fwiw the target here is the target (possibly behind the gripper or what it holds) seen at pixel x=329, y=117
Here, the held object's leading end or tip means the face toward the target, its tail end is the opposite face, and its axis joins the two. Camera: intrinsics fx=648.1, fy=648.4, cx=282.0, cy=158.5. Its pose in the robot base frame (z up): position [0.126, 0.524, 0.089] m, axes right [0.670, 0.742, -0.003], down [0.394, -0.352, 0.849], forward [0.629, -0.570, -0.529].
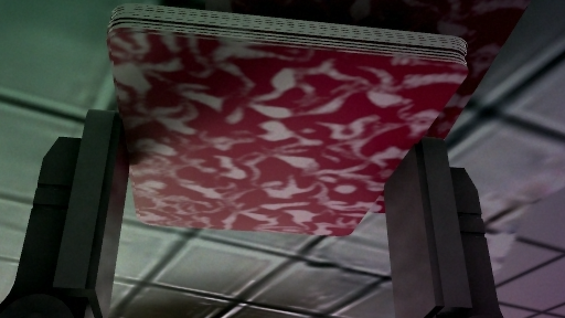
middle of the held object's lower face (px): x=264, y=144
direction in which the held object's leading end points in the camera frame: [0.01, -0.90, 0.43]
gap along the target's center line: 0.82 cm
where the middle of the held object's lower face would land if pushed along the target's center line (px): x=264, y=113
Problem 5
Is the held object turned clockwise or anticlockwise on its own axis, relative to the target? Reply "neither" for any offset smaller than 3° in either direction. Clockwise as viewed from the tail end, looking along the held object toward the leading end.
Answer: neither
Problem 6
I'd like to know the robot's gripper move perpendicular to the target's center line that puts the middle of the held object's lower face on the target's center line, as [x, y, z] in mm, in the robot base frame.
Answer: [10.7, 10.0, 0.0]
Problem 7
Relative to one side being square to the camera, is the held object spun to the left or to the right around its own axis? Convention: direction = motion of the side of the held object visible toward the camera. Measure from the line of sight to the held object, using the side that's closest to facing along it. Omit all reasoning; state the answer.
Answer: right
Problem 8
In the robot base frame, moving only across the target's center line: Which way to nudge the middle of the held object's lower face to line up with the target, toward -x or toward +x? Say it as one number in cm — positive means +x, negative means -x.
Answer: 1.07
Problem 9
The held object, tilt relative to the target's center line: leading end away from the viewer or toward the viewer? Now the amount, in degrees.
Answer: 7° toward
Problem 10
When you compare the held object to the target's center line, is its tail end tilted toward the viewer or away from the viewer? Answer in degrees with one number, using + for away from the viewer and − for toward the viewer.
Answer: 7
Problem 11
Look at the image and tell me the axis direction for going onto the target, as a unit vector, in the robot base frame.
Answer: [0.00, 0.00, -1.00]
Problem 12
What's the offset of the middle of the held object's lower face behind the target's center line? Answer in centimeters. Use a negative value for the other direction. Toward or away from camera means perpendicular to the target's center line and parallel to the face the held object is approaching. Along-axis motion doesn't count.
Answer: -0.17
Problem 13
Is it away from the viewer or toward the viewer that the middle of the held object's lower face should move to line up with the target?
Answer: away
